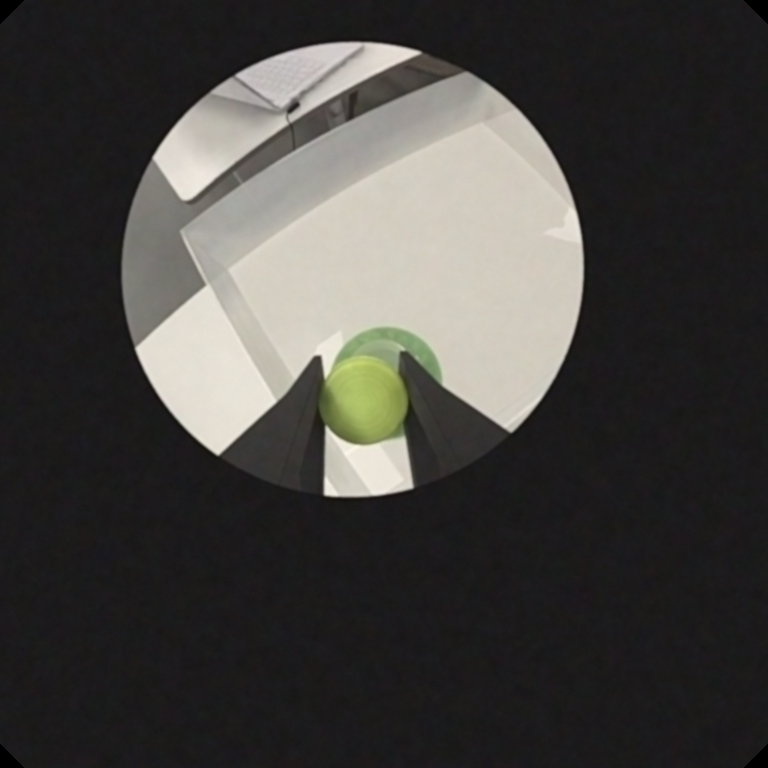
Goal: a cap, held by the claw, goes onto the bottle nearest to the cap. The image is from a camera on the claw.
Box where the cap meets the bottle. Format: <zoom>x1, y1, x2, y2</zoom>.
<zoom>280, 300, 520, 540</zoom>
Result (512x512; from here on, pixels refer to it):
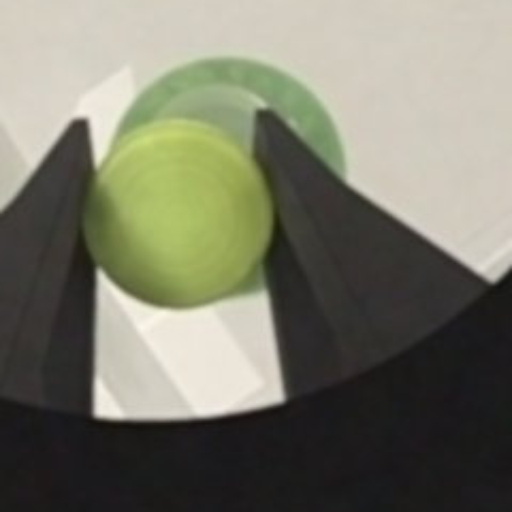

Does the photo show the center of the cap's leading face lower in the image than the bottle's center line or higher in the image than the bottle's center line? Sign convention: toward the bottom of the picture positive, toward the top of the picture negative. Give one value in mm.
13.5

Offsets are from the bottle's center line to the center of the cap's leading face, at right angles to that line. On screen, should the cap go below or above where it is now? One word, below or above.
above

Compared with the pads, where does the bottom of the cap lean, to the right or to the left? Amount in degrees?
1 deg right

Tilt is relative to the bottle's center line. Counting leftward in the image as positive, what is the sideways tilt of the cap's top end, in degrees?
-8°

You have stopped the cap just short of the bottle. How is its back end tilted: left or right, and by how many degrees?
Right, 8°

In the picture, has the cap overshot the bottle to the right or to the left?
It has overshot to the left.

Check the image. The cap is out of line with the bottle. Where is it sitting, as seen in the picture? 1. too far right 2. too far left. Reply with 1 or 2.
2

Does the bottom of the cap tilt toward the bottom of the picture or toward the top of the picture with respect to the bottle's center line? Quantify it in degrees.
11 deg up

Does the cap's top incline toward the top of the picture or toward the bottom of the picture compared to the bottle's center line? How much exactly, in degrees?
11 deg down

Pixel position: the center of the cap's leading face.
(177, 210)

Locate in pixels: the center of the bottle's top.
(211, 147)

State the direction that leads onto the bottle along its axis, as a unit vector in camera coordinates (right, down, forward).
[0.07, 0.11, 0.99]

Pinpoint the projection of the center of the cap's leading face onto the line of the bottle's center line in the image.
(201, 130)

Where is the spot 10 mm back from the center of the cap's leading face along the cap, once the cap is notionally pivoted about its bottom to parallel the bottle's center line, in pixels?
(169, 205)

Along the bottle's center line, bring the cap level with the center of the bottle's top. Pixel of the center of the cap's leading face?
(190, 217)
